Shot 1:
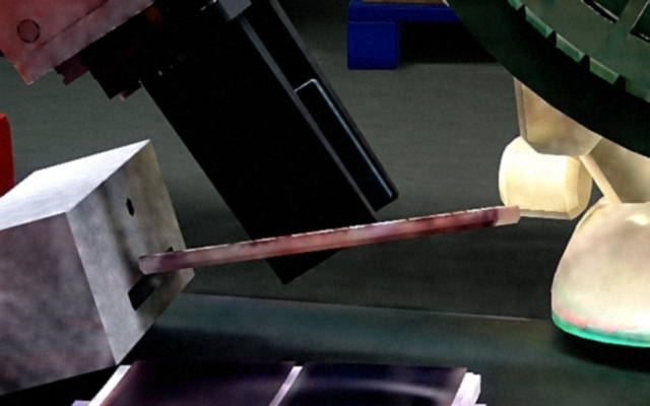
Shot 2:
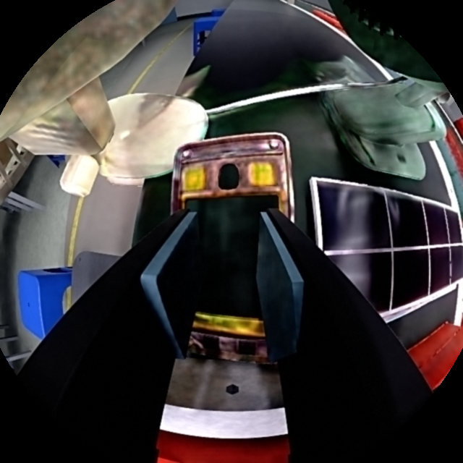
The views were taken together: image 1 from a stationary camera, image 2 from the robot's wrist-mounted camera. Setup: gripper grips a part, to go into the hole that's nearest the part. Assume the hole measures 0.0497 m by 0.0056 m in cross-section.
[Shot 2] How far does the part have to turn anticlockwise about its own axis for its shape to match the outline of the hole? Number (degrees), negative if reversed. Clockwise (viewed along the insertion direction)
+13
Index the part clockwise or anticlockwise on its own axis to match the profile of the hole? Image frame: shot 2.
anticlockwise
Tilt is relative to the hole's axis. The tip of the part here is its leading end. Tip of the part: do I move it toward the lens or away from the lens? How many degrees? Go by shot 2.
Away from the lens, 7°
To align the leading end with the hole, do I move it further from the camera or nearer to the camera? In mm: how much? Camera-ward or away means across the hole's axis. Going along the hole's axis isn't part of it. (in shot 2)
3.0 mm further
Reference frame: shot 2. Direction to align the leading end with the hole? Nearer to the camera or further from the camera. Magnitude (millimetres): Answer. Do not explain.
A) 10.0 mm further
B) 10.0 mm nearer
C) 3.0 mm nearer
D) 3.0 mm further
D
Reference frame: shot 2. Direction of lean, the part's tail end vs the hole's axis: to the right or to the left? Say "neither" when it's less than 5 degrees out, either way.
neither
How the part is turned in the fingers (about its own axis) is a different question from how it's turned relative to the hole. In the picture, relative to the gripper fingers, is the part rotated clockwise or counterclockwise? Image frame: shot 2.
It's rotated clockwise.
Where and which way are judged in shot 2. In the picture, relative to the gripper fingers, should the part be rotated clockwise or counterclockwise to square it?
It should be rotated counterclockwise.
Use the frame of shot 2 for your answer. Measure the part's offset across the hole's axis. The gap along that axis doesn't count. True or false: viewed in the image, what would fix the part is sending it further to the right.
True
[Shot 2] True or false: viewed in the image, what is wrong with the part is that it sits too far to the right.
False
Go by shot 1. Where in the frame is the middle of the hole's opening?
(153, 277)
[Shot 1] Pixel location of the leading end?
(160, 263)
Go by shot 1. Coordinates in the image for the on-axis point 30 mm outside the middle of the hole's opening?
(257, 250)
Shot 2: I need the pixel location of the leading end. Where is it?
(228, 356)
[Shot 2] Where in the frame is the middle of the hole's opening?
(232, 356)
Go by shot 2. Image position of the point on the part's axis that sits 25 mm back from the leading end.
(228, 309)
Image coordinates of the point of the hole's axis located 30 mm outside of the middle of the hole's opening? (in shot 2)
(232, 304)
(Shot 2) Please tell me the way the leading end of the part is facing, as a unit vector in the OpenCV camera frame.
[0.00, 1.00, -0.01]
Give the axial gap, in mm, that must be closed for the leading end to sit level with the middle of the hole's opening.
2.6 mm
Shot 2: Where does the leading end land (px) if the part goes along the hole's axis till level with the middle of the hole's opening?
(228, 360)
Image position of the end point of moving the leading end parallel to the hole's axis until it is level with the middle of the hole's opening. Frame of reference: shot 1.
(151, 265)
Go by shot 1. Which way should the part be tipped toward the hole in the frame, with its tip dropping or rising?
dropping
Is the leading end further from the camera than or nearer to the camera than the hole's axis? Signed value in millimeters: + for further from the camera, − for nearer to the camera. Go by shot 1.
+1.2
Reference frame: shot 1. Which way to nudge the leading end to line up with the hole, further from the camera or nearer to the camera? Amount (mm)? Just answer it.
1.2 mm nearer
